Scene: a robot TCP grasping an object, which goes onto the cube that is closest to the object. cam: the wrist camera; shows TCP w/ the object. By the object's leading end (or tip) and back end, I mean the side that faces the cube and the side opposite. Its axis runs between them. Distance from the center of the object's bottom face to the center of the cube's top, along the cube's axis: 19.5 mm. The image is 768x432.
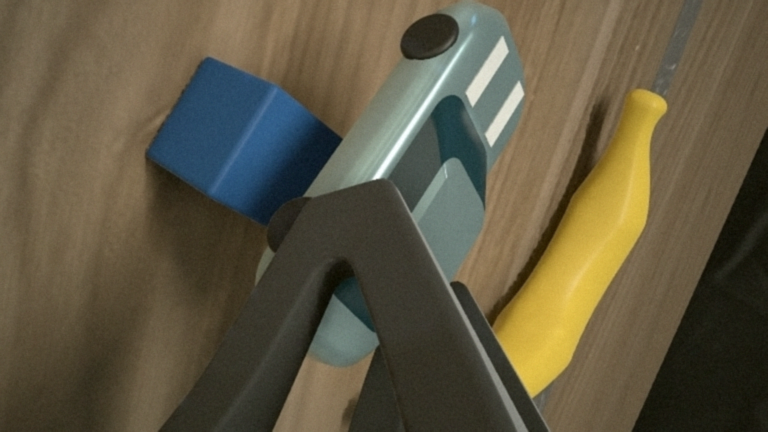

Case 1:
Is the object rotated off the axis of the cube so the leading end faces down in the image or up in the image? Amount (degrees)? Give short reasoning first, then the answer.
Leading end at [378, 171]
20 mm back along its center line: [464, 198]
If it were straight, that would be at [459, 209]
The difference has a component of 12.3 px up in the image
At about 5.75 px/mm, that's 12.3 / 5.75 = 2.1 mm
Its back end leans asin(2.1 / 20) = 6° that way, so its leading end points down in the image
Answer: Down, 6°
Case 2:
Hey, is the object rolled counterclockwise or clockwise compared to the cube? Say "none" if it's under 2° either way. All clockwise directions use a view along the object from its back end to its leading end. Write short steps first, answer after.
Across its leading end, its midline runs from [306, 277] to [443, 75]
Matched to the cube, that would run from [322, 288] to [432, 59]
So it's rolled about 12° clockwise
Answer: Clockwise
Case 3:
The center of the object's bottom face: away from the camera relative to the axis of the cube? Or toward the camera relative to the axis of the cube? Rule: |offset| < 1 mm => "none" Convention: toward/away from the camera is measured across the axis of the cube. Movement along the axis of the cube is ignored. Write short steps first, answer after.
Leading end at [378, 171], cube at [283, 167]
Gap along the axis ≈ 19.5 mm
Pushed straight on, it lands at [313, 140]
Its miss has a component of 14.8 px away from the camera
Scale that way ≈ 3.49 px/mm
Offset = 14.8 / 3.49 = 4.2 mm
Answer: Away
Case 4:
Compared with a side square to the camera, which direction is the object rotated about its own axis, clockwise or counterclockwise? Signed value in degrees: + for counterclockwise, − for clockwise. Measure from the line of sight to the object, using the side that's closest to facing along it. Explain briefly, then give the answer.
Across its leading end, its midline runs from [306, 277] to [443, 75]
Square to the camera, that would run from [340, 292] to [418, 46]
So it's rolled about 25° clockwise
Answer: -25
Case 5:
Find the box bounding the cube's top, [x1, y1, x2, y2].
[205, 81, 349, 241]
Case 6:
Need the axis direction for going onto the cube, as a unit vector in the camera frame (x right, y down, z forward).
[-0.71, -0.38, 0.60]
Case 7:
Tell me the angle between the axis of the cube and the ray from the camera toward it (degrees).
44°
